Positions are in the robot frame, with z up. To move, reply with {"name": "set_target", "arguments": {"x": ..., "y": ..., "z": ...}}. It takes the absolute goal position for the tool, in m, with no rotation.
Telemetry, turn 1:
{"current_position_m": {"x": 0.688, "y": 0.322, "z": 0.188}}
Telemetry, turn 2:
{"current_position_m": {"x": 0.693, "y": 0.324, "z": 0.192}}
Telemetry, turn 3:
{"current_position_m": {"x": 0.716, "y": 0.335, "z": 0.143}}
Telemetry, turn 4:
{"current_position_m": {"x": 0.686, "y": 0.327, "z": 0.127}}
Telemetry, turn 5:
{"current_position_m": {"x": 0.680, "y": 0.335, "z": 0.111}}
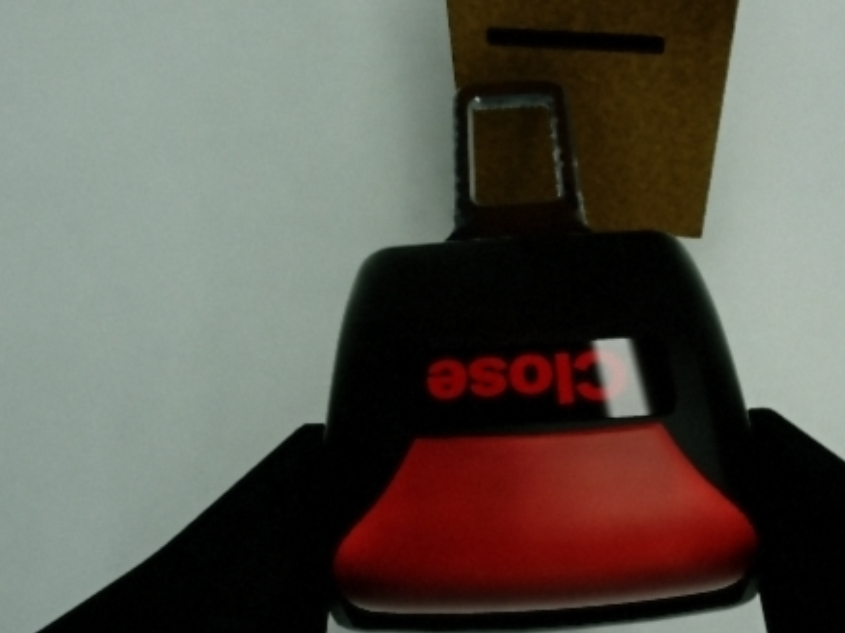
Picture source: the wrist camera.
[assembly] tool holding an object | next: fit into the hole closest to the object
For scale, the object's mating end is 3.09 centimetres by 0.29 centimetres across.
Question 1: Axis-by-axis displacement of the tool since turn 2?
{"x": -0.013, "y": 0.011, "z": -0.081}

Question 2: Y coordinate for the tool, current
0.335
